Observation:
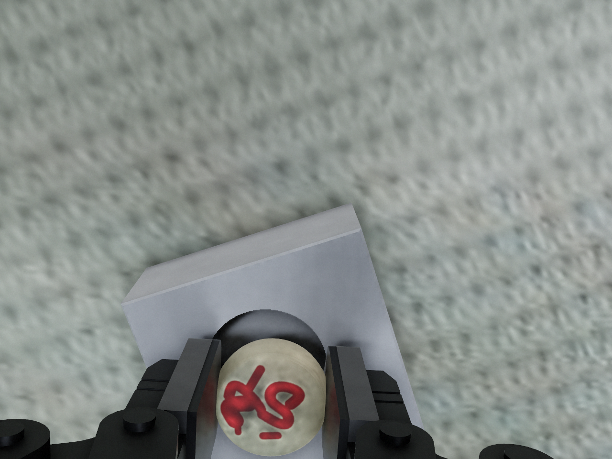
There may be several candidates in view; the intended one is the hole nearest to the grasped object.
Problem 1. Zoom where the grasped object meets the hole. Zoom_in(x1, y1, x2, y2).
zoom_in(160, 239, 380, 459)
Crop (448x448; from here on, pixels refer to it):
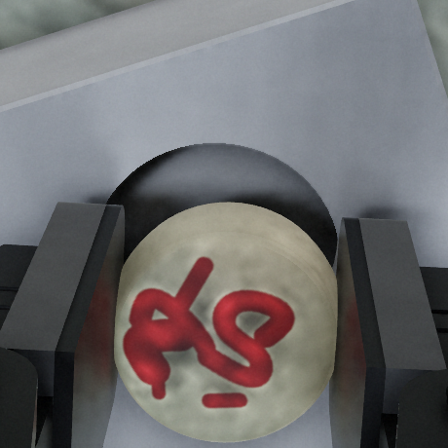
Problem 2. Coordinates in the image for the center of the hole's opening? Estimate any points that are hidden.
(215, 260)
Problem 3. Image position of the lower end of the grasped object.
(228, 299)
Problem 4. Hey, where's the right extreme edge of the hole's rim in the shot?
(339, 270)
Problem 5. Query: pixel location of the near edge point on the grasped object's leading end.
(237, 197)
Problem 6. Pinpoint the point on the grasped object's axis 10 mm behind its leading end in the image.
(225, 340)
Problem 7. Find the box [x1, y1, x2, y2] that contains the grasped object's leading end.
[121, 198, 335, 397]
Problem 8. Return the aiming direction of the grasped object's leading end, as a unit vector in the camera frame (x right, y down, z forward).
[-0.02, -0.22, 0.98]
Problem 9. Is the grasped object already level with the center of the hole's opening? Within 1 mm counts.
Yes
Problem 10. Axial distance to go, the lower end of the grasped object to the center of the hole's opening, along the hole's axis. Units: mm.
0.2 mm
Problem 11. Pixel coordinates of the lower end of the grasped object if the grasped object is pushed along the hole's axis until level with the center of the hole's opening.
(228, 298)
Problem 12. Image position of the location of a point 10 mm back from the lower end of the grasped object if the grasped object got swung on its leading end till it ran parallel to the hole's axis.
(225, 341)
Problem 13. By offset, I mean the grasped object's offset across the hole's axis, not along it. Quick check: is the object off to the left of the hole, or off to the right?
It's off to the right.
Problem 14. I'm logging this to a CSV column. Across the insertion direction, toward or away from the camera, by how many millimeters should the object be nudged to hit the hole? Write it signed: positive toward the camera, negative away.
4.3
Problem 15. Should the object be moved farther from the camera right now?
No
